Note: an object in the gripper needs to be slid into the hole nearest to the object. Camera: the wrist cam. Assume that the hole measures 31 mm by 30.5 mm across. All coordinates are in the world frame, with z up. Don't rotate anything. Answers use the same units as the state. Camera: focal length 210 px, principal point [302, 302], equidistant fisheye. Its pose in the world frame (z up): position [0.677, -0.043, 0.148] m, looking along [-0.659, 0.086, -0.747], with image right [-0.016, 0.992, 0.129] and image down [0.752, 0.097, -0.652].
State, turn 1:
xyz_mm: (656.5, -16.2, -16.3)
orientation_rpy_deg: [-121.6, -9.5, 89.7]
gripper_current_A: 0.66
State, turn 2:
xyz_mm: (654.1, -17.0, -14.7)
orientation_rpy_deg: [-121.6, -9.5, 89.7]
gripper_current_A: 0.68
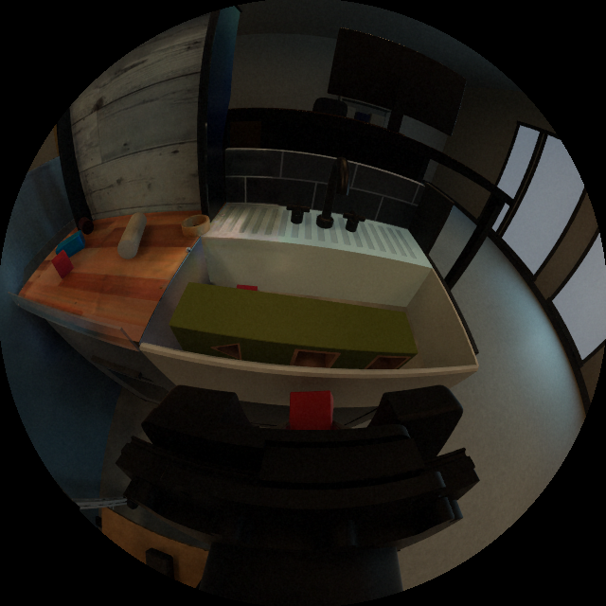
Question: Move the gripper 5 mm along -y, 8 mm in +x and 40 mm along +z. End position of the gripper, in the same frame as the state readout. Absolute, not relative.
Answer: (662.1, -22.0, 25.3)
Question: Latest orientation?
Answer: [-121.6, -9.5, 89.7]
